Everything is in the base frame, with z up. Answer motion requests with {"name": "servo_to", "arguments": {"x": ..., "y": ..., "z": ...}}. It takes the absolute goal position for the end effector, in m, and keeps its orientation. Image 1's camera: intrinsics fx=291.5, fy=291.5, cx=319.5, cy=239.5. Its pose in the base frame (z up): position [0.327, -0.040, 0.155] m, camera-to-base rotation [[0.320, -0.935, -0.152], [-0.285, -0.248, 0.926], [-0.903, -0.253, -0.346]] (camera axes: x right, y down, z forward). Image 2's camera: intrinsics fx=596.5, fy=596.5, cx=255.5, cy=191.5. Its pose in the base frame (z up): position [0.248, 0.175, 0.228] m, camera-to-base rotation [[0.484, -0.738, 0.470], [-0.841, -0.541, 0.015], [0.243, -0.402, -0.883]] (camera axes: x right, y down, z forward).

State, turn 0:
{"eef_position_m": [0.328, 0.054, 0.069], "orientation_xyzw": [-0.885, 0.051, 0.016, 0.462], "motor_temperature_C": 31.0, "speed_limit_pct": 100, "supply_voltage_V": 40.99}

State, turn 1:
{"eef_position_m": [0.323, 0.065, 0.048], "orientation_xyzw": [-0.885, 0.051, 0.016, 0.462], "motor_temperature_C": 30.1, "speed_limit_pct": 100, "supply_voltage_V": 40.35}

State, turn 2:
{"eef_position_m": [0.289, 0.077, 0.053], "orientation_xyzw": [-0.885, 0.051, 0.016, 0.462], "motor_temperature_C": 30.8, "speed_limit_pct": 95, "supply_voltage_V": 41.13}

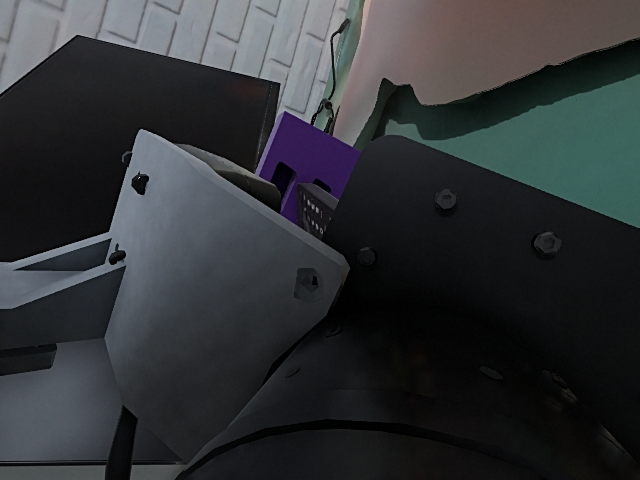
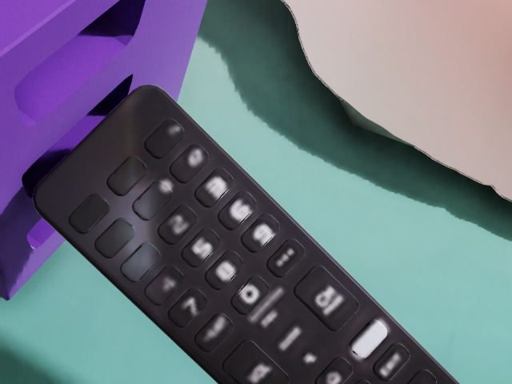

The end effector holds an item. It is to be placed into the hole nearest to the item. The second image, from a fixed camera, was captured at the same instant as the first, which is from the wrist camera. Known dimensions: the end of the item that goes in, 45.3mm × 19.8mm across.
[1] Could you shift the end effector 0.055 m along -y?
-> {"name": "servo_to", "arguments": {"x": 0.289, "y": 0.022, "z": 0.053}}
